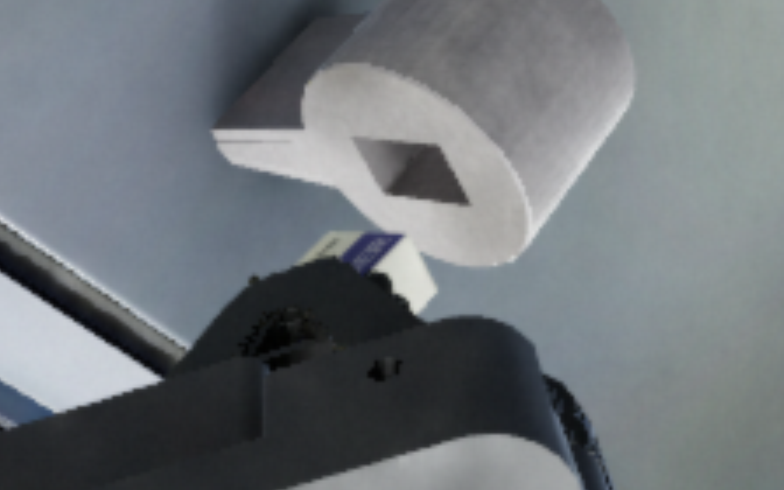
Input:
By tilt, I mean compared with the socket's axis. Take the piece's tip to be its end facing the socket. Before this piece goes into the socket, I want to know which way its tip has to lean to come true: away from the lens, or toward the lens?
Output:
Toward the lens
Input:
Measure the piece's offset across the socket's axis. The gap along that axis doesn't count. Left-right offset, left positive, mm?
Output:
-5.4 mm
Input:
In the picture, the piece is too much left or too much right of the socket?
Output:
Too much right
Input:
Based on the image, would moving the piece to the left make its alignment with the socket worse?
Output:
No
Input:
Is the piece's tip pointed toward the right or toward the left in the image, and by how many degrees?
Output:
Toward the right, 5°
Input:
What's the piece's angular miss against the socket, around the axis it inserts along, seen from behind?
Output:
6 degrees counterclockwise
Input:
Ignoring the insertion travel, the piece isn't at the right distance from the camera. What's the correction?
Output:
Move it farther from the camera.
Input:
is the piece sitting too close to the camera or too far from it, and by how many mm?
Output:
too close to the camera, 8.1 mm
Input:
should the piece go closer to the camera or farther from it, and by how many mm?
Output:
farther from the camera, 8.1 mm
